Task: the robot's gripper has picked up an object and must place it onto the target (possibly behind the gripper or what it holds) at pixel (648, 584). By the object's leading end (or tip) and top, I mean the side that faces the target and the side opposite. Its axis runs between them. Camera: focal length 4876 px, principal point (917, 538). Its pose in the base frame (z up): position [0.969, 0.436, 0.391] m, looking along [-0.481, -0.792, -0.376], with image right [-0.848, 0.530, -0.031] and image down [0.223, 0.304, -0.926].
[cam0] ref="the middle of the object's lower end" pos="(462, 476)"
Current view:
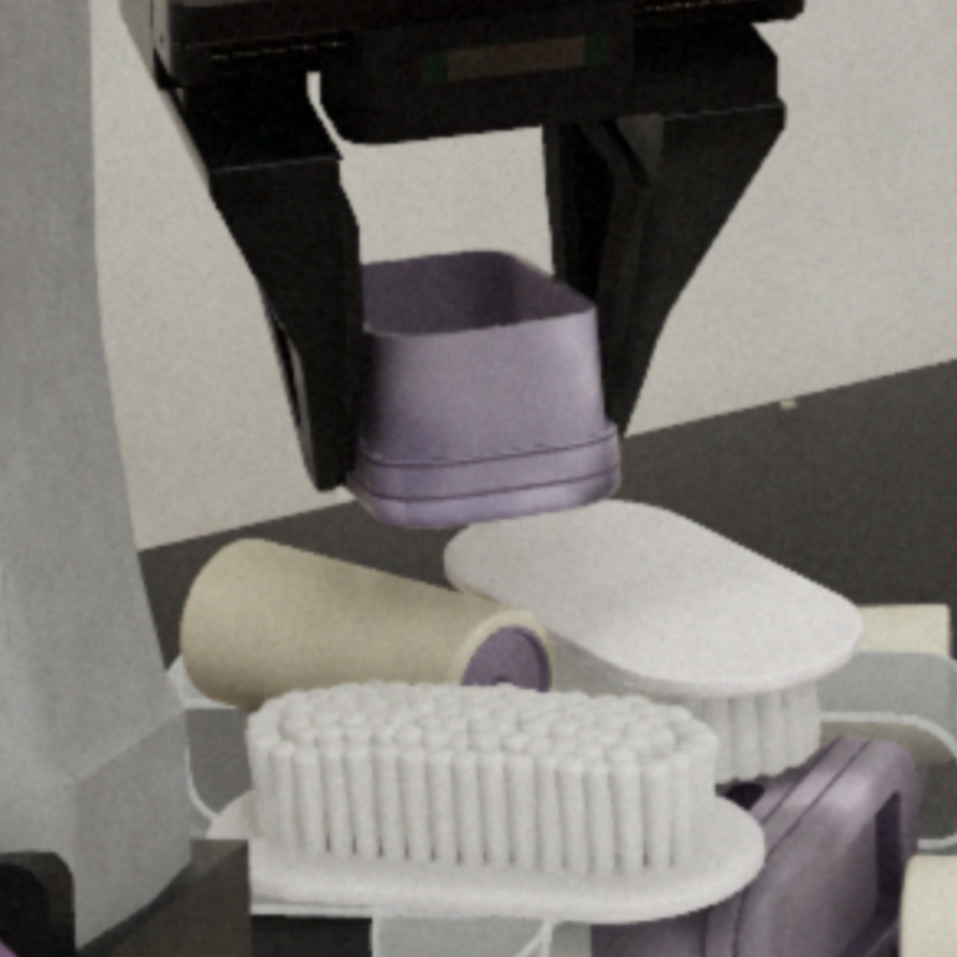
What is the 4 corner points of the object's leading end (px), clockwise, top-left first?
(300, 450), (527, 419), (636, 504), (391, 539)
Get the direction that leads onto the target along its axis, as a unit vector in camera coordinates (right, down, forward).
[0.03, 0.93, 0.38]
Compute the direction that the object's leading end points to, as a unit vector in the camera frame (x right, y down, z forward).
[0.07, 0.97, 0.24]
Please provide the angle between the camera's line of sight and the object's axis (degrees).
77
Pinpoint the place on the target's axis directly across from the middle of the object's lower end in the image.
(640, 439)
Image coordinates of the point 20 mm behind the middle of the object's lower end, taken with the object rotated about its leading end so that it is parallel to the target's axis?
(455, 365)
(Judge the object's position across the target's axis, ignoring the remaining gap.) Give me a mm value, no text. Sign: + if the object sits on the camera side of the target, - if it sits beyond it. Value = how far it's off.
12.6
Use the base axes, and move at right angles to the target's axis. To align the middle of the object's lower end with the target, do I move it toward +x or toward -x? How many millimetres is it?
33.1 mm -x
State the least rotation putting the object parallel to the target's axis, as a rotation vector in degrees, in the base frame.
[-8, 2, 0]
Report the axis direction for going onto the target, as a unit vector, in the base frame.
[0.00, 0.00, -1.00]
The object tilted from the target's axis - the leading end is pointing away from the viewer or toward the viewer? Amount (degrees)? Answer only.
8° toward
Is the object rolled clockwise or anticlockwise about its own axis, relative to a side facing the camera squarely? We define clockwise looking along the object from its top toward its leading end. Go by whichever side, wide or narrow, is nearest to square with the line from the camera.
Anticlockwise
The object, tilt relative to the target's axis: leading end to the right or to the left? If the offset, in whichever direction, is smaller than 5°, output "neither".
neither
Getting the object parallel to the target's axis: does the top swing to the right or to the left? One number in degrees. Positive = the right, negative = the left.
1
